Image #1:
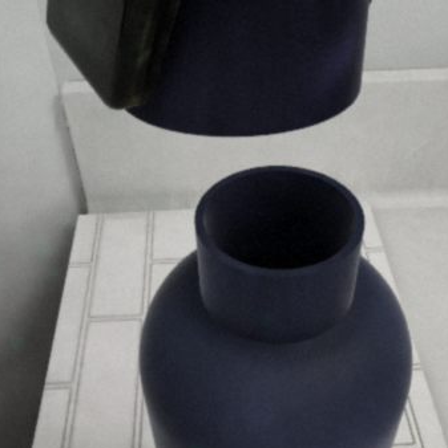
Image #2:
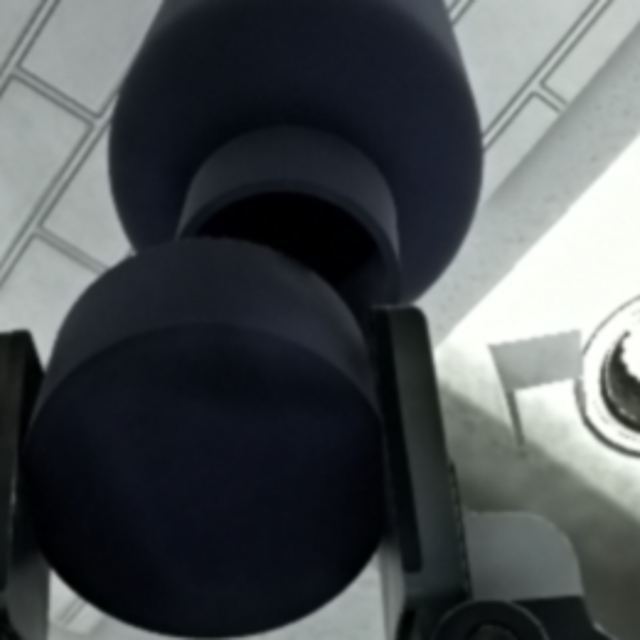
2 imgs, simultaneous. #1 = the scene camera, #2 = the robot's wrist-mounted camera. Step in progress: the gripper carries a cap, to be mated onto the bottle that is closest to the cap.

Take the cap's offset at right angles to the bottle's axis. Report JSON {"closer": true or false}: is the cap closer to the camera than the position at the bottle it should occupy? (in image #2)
{"closer": true}
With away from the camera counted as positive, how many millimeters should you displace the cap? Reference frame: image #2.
1.8 mm
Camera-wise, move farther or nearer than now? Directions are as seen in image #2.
Farther
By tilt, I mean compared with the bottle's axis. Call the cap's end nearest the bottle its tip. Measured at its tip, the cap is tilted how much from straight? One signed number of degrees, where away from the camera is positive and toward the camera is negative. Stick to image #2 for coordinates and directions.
+8°
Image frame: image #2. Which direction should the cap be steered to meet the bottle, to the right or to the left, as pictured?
It should be steered to the right.
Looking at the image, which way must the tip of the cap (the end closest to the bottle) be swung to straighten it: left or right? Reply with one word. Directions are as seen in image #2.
right
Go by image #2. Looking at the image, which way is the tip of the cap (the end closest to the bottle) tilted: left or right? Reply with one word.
left
